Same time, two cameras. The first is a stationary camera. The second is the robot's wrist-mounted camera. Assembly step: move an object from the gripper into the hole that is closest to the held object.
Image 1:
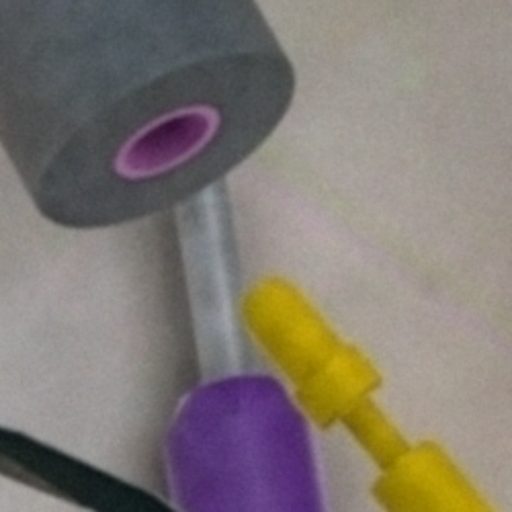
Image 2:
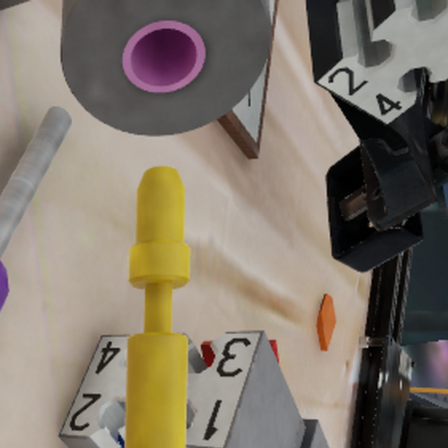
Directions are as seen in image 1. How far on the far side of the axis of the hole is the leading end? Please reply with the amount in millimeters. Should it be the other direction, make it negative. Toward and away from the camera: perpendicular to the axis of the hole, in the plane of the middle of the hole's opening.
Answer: 1.6
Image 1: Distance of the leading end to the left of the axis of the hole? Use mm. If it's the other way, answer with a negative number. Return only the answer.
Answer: -0.6
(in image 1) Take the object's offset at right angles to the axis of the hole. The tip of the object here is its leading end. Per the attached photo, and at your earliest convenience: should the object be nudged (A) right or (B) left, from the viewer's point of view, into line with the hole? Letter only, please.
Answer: B
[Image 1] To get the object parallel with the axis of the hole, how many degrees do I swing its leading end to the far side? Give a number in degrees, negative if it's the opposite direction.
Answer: 17
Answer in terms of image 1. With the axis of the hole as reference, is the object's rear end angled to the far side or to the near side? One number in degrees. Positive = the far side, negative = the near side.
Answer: 17
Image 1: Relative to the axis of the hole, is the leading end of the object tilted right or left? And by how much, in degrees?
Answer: 10° left
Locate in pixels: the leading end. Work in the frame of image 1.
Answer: (255,289)
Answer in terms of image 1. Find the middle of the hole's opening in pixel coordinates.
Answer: (167,142)
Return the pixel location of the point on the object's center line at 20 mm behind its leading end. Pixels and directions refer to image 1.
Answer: (368,424)
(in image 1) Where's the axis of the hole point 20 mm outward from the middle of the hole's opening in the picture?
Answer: (245,282)
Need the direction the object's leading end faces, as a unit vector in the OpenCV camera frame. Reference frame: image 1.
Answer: [-0.63, -0.77, 0.07]
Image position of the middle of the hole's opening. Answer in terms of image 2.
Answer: (163,58)
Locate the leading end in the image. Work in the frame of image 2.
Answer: (161,171)
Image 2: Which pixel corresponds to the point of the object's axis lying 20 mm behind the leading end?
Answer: (158,301)
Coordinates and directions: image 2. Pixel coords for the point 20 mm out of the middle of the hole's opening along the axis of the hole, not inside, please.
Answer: (163,160)
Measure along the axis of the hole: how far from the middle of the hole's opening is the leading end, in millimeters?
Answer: 20.6 mm
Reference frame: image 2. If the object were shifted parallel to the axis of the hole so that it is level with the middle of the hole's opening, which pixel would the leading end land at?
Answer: (160,67)
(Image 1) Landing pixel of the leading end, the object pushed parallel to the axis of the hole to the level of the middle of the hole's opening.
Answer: (174,144)
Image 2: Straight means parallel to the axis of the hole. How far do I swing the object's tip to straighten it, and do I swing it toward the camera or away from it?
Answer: 20°, away from the camera
